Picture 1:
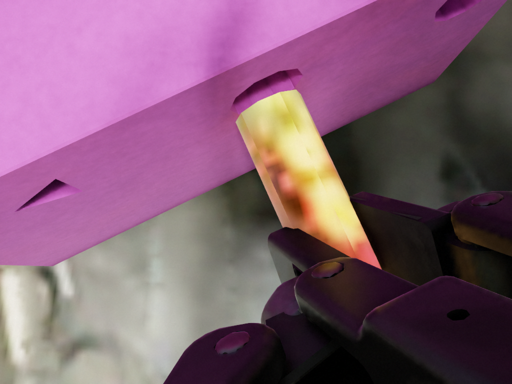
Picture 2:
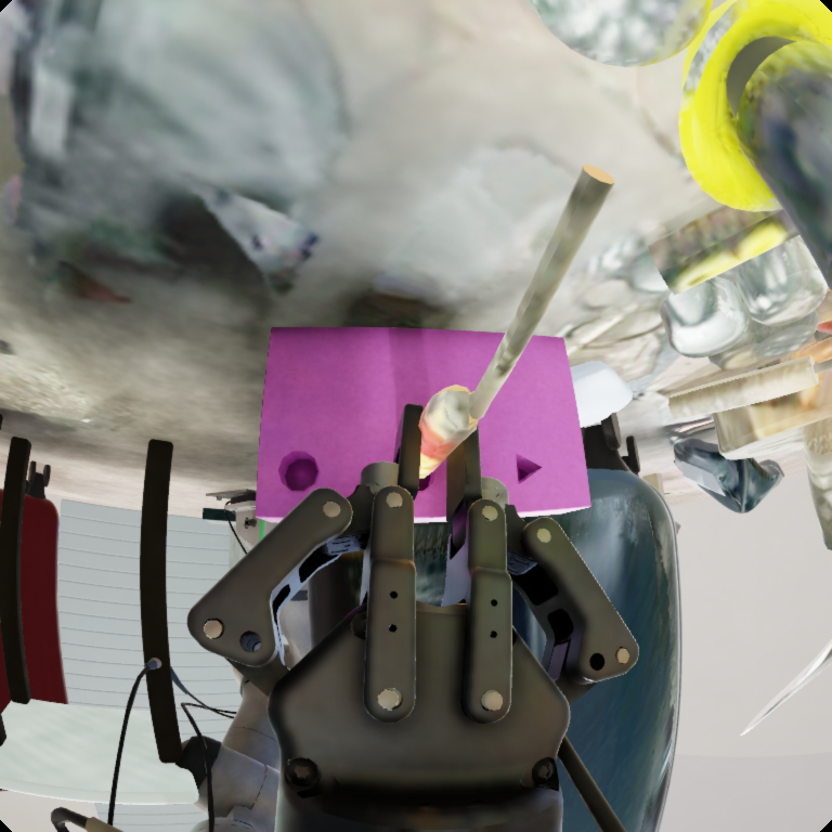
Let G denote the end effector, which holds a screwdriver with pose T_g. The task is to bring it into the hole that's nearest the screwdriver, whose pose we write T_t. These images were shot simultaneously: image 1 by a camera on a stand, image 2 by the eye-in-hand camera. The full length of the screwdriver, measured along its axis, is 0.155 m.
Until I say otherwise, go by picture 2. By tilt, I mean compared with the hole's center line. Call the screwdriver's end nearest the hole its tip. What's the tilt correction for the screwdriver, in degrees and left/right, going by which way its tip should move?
2° right
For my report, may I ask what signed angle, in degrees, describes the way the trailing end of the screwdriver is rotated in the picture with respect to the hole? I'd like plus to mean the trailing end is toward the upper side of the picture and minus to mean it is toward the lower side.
+3°
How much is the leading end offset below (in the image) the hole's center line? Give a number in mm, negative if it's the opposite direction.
-4.6
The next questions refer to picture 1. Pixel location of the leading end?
[267, 107]
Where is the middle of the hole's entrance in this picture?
[266, 92]
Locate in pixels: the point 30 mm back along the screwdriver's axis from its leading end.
[317, 215]
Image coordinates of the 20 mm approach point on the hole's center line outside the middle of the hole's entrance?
[303, 164]
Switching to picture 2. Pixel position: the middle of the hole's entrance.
[416, 470]
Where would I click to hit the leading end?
[417, 460]
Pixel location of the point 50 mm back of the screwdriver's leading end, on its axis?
[440, 424]
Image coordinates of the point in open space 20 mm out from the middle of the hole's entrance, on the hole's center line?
[422, 462]
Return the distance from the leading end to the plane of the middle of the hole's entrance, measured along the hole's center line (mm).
2.0 mm
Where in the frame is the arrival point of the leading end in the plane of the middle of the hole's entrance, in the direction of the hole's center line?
[417, 461]
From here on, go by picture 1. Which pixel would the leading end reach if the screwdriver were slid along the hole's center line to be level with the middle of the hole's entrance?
[264, 100]
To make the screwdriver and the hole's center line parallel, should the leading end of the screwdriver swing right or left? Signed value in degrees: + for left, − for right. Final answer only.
+3
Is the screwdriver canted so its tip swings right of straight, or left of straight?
Right
